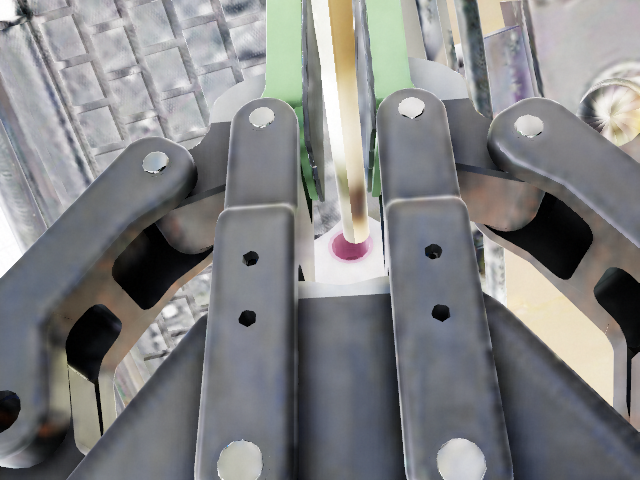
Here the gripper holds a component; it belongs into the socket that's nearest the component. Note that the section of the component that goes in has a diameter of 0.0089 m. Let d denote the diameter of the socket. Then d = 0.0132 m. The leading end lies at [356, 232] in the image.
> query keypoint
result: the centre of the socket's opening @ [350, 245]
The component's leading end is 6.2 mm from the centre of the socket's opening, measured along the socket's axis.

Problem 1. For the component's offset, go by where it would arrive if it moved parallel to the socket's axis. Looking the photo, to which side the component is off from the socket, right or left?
Right
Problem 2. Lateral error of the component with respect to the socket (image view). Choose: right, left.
Right
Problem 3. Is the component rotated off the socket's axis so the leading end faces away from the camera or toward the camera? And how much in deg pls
4° away
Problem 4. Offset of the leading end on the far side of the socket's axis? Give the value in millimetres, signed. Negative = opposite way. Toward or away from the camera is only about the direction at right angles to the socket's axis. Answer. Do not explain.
0.1
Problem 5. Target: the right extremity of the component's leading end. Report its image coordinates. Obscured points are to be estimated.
[369, 231]
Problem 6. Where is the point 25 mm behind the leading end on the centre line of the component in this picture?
[351, 184]
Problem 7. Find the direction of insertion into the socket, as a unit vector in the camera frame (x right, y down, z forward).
[0.12, 0.63, 0.77]
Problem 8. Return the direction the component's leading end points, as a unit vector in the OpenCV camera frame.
[0.11, 0.58, 0.80]
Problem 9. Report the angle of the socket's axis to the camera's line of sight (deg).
39
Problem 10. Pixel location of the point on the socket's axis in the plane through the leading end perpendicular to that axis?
[349, 234]
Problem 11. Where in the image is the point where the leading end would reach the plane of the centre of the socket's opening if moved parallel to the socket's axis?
[357, 244]
